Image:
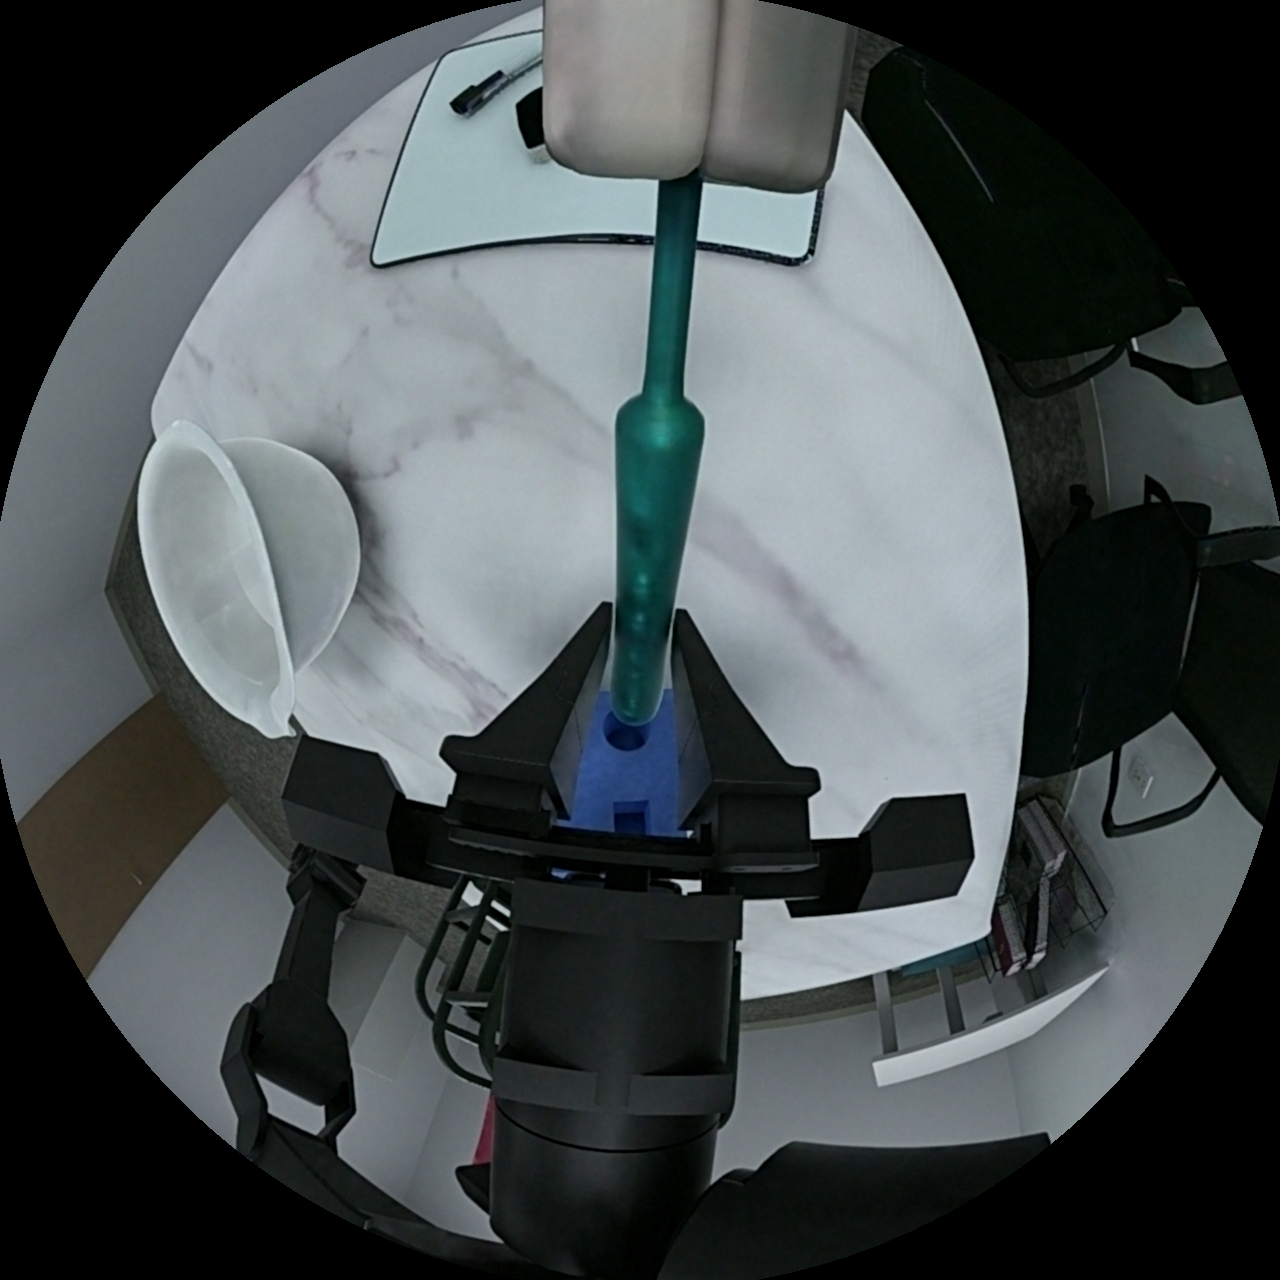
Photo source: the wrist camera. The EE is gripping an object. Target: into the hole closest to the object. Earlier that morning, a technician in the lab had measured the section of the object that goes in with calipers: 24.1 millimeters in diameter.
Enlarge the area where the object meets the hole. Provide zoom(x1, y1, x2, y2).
zoom(530, 580, 750, 800)
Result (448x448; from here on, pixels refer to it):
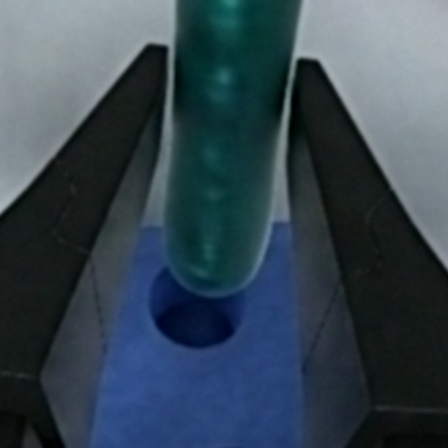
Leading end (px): x=213, y=256
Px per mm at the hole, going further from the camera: 3.3
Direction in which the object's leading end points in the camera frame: [-0.05, 0.54, 0.84]
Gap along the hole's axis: 39.5 mm
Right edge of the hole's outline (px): x=246, y=307
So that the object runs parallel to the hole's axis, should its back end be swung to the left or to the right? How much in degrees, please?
1° right
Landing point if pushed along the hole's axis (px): x=205, y=314
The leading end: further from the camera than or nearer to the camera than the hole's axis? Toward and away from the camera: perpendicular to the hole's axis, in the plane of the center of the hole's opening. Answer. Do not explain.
Nearer
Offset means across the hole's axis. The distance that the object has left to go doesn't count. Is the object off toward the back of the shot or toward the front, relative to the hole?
Toward the front
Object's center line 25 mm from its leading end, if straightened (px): x=219, y=208
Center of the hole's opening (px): x=197, y=301
